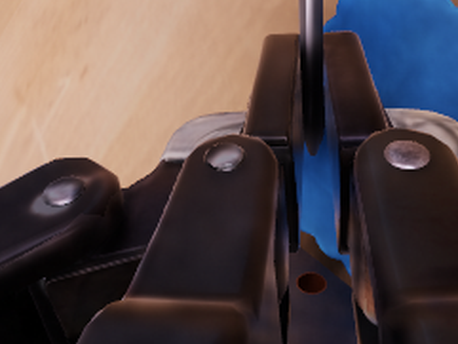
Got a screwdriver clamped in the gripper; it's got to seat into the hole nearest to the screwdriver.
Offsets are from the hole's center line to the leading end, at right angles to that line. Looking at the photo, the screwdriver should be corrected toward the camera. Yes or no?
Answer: No

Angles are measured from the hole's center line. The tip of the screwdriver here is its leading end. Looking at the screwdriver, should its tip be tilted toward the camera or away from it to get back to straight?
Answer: toward

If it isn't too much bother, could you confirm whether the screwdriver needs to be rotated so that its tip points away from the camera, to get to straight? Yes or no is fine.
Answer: No

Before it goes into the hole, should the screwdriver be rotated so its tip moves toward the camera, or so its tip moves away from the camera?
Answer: It should be rotated so its tip moves toward the camera.

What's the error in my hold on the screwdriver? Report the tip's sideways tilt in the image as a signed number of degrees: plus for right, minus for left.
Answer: 3.0°

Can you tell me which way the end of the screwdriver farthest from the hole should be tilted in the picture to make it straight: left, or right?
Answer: Right

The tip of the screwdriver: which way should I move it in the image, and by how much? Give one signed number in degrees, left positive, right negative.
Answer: 3.0°
